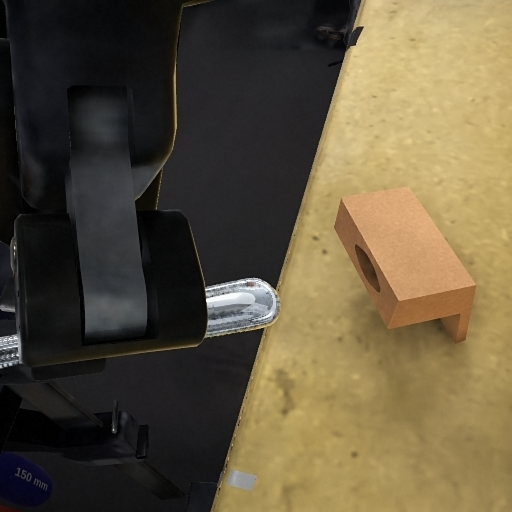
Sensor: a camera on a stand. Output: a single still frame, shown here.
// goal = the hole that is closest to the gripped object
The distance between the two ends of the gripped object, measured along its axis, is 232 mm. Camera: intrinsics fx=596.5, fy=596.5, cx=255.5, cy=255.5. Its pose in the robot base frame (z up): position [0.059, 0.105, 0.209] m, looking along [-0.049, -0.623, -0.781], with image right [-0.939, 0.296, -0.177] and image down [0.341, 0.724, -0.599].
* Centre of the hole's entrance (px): (367, 267)
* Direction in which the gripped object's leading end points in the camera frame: [0.95, -0.17, 0.25]
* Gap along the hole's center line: 31.8 mm
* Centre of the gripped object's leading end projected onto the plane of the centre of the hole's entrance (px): (363, 281)
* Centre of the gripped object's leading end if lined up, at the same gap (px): (281, 284)
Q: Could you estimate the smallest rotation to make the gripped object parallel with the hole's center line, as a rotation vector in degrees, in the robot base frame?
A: [0, 0, 0]
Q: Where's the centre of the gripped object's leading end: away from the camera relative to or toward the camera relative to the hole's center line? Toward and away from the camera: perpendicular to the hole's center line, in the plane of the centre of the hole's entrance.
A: Away
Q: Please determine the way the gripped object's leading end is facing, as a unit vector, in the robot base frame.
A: [-0.96, 0.01, -0.26]
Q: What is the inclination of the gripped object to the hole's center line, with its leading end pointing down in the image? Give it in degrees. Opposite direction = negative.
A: 0.1
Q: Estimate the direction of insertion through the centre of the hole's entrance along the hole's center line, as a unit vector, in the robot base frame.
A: [-0.97, 0.01, -0.26]
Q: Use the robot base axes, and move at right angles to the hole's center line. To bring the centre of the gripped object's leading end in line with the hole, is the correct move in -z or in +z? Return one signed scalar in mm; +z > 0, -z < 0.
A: 6.7
